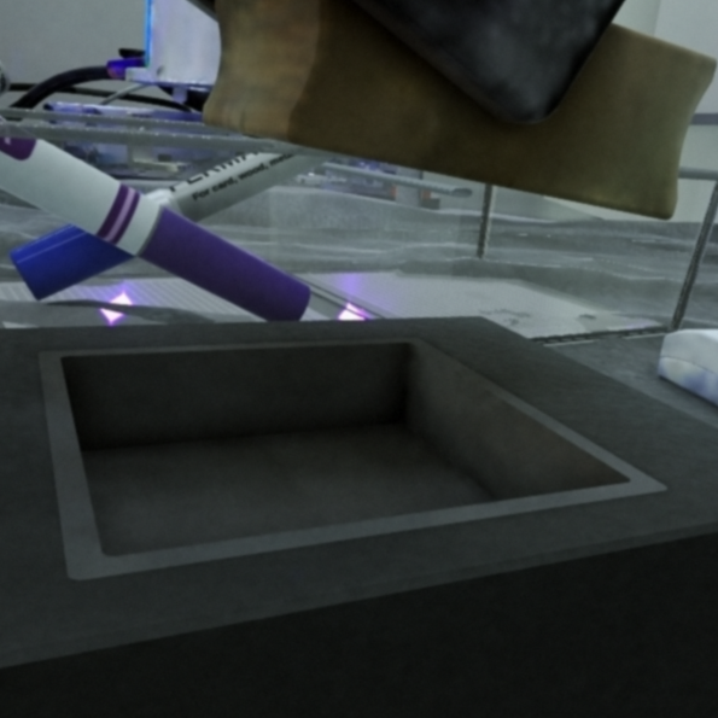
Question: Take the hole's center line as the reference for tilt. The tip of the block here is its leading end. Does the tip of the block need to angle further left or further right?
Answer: Further right
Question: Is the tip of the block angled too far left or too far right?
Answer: Too far left
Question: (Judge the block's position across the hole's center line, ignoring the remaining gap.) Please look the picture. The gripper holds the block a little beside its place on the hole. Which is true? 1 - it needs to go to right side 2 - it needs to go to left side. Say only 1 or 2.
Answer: 2
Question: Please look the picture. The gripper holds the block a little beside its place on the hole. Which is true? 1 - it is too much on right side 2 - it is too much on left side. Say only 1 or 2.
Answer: 1
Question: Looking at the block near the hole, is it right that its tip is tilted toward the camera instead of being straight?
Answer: Yes
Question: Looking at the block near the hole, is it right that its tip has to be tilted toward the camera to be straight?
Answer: No
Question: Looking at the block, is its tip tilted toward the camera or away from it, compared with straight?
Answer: toward
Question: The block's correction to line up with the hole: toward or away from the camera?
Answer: Toward
